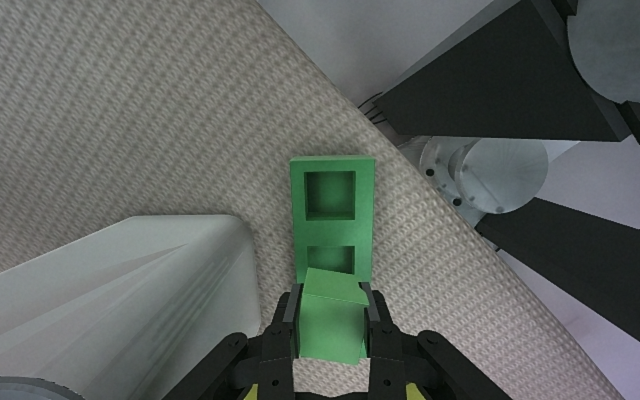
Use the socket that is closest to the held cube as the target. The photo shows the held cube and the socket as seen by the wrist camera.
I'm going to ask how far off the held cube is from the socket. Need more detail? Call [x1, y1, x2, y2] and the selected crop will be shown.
[250, 200, 420, 370]
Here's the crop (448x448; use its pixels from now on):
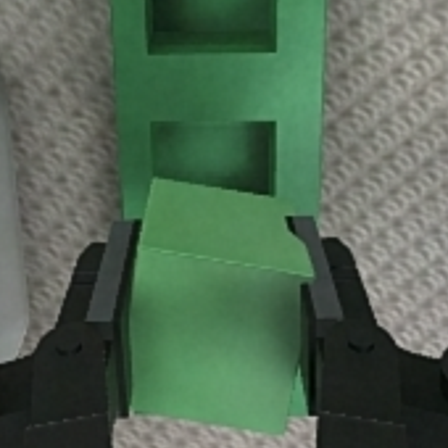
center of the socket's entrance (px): [213, 177]
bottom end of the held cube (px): [212, 253]
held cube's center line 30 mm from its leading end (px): [212, 325]
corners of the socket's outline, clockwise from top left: [149, 121], [276, 120], [274, 230], [154, 231]
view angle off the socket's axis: 30°
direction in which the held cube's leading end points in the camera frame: [0.04, -0.12, 0.99]
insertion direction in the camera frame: [0.03, -0.26, 0.96]
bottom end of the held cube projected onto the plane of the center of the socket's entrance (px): [211, 183]
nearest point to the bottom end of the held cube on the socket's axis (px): [215, 246]
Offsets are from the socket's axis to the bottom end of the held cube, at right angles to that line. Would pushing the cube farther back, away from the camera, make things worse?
Yes
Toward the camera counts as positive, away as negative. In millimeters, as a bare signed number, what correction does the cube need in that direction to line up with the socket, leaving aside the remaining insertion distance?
2.1
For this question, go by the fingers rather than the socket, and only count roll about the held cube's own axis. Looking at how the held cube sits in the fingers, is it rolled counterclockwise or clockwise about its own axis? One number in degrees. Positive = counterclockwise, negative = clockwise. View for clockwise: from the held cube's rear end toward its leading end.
-11
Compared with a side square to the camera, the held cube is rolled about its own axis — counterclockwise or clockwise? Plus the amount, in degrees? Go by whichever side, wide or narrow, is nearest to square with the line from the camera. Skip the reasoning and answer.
clockwise, 9°
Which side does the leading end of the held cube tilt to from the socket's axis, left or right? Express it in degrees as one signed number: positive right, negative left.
0
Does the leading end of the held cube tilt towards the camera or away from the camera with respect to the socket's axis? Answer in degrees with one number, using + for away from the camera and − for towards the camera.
8
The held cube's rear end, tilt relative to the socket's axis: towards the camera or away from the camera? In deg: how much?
towards, 8°
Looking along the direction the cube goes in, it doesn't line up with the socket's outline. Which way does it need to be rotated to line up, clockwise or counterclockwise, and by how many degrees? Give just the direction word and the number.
counterclockwise 10
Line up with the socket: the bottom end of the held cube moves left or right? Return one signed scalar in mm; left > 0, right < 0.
-0.8
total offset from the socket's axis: 2.2 mm
